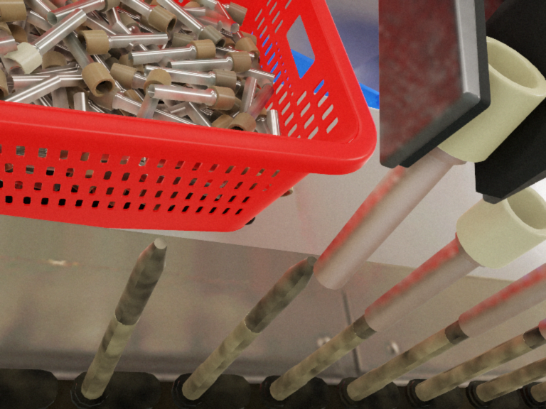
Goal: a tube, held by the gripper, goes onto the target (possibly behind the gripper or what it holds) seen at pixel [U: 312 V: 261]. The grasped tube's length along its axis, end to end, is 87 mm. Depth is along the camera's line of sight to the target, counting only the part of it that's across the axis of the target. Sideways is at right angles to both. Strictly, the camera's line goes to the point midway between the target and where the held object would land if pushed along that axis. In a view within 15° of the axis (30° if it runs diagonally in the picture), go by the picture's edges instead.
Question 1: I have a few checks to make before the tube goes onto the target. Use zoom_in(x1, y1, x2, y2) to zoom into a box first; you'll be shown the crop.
zoom_in(280, 220, 380, 320)
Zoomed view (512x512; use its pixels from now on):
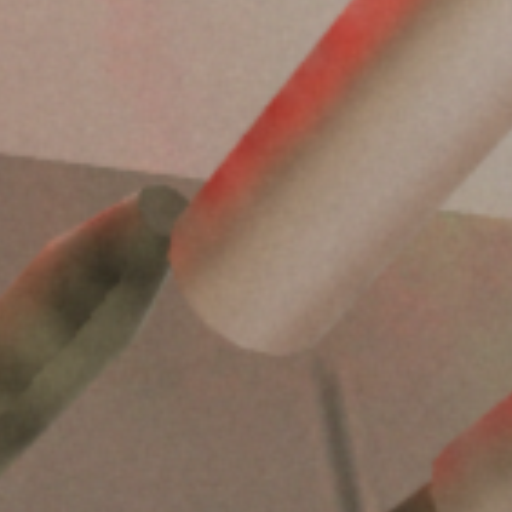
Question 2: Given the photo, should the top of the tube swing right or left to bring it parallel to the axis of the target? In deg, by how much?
Right, 4 degrees
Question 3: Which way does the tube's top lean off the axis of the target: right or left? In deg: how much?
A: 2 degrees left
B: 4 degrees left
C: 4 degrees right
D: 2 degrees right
B
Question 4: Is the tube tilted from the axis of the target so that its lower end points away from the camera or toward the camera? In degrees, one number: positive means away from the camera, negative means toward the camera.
-4
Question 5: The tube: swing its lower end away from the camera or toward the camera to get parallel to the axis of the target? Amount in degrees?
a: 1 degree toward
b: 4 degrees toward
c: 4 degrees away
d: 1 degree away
c
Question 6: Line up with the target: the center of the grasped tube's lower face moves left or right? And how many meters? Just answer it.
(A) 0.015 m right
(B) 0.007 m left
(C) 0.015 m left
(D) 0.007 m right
B
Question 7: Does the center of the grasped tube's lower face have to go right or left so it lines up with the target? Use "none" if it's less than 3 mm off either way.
Left
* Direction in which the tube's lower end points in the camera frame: [-0.38, 0.63, 0.68]
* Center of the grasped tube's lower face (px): (252, 274)
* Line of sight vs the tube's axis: 45 degrees
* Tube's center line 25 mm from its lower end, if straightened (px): (454, 77)
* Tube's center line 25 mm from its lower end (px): (447, 45)
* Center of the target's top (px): (166, 210)
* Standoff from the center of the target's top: 0.001 m
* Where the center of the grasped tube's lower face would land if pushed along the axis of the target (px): (247, 278)
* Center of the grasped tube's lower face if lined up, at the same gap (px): (170, 206)
